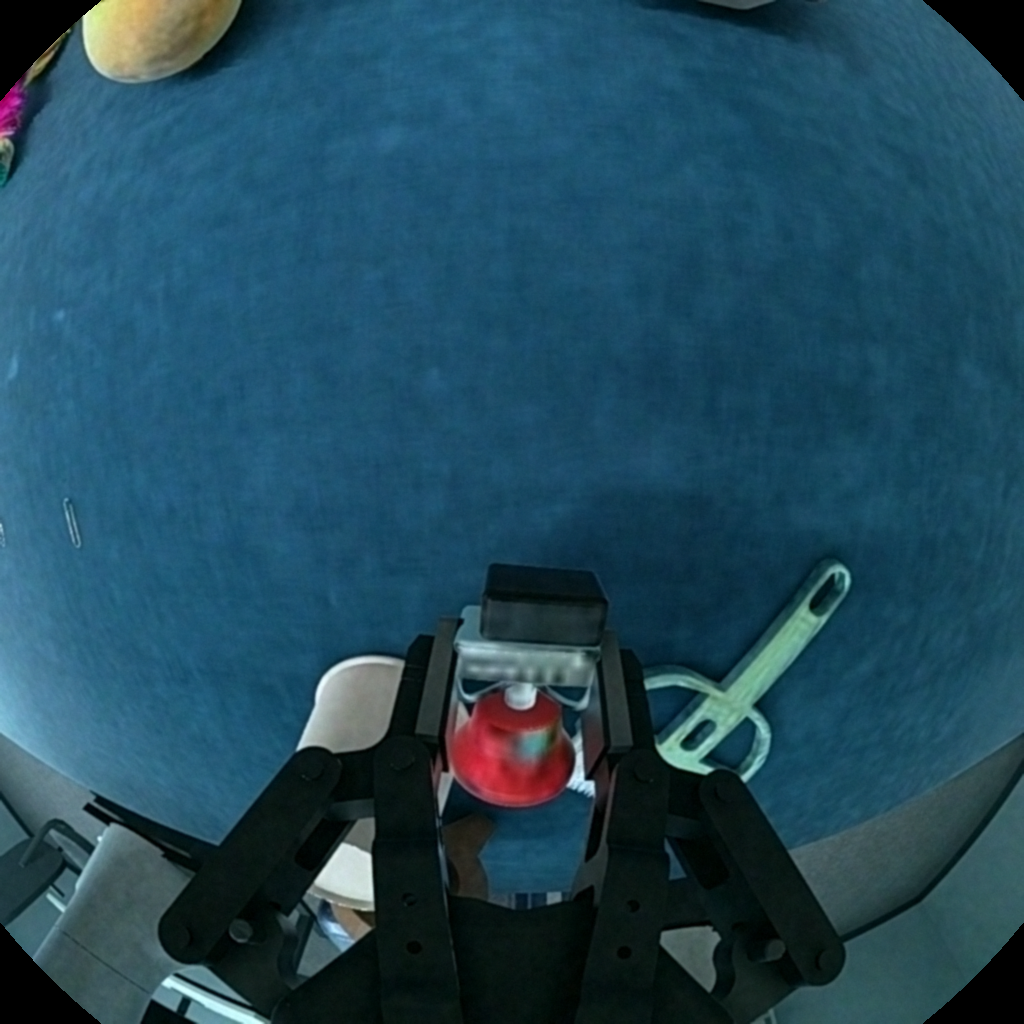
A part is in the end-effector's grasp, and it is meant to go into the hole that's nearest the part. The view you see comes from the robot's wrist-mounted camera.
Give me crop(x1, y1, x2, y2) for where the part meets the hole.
crop(170, 440, 710, 980)
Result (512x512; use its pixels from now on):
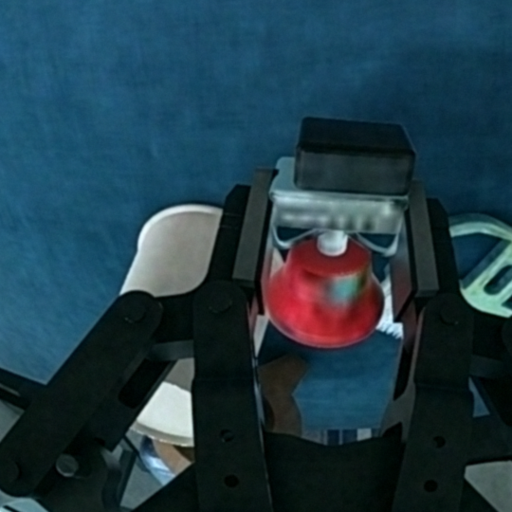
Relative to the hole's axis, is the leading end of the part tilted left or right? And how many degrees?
right, 16°
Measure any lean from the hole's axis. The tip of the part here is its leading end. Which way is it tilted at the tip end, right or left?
right
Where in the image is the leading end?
(324, 306)
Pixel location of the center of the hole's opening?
(232, 413)
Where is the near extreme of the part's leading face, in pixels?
(303, 346)
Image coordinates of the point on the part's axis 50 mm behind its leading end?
(339, 180)
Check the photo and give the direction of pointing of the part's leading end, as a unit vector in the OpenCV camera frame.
[-0.09, 0.97, 0.23]
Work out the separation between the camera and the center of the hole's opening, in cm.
22.5 cm
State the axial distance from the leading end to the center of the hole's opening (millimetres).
94.0 mm
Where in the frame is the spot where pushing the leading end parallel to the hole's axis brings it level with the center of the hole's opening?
(249, 418)
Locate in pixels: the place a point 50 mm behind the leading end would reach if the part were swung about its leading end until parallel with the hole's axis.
(390, 192)
